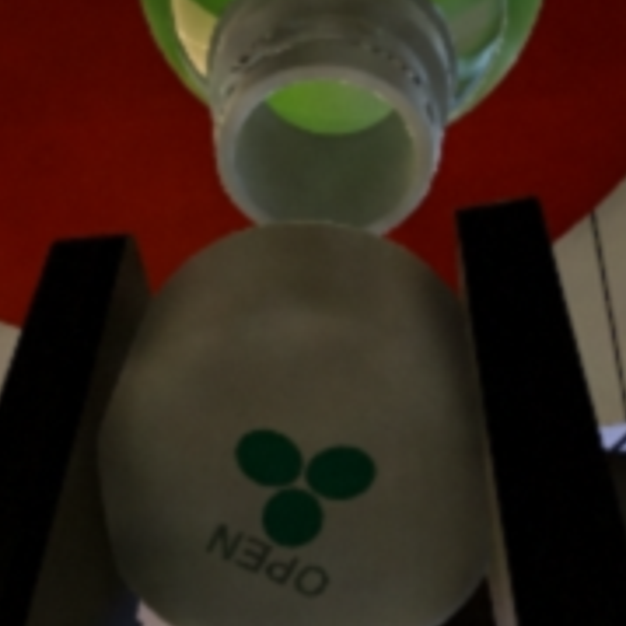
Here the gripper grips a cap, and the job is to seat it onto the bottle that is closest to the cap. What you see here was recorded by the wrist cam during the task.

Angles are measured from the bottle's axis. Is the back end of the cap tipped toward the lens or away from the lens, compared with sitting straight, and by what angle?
Toward the lens, 14°

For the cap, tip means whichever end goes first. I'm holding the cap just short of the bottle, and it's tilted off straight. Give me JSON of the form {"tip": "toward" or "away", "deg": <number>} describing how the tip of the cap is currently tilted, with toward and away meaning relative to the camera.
{"tip": "away", "deg": 14}

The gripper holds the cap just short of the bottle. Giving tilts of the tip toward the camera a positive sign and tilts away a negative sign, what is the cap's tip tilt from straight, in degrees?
-14°
